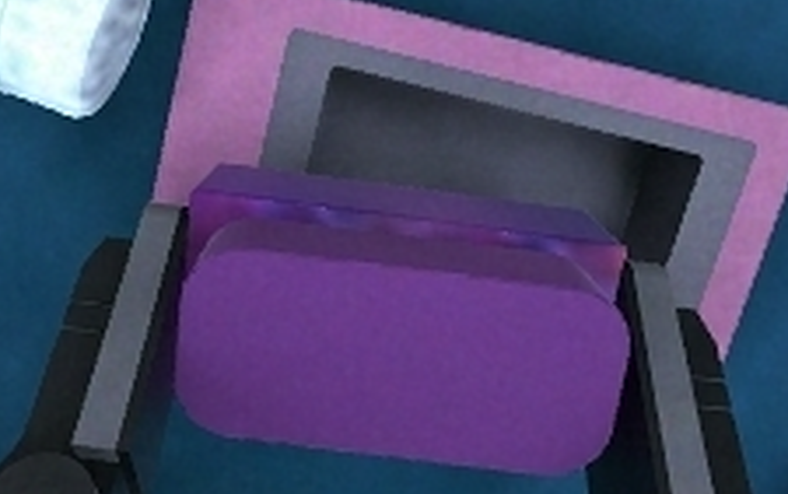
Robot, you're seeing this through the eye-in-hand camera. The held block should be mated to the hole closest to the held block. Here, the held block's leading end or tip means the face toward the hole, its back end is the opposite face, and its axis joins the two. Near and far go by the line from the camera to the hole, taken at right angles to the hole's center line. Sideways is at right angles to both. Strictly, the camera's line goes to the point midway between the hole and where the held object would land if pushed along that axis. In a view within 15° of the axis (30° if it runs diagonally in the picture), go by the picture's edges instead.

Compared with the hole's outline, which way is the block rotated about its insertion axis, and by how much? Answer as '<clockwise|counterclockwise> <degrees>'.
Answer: counterclockwise 6
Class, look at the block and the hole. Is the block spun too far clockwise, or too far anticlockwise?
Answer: anticlockwise
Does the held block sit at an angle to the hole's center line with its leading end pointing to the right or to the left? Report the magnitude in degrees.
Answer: right, 1°
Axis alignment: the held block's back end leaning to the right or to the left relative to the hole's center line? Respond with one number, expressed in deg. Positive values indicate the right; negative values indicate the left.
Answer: -1
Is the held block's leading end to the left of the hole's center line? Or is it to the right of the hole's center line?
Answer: left
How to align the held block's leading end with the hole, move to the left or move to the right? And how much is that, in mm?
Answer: right, 20.7 mm
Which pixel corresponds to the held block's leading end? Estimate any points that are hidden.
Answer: (388, 272)
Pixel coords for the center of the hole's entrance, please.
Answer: (490, 209)
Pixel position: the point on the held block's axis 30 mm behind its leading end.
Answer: (401, 346)
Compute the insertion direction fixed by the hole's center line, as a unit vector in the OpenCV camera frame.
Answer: [0.01, -0.21, 0.98]
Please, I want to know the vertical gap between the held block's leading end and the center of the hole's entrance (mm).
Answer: 10.4 mm
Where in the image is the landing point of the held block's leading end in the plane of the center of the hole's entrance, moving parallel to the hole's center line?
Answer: (384, 254)
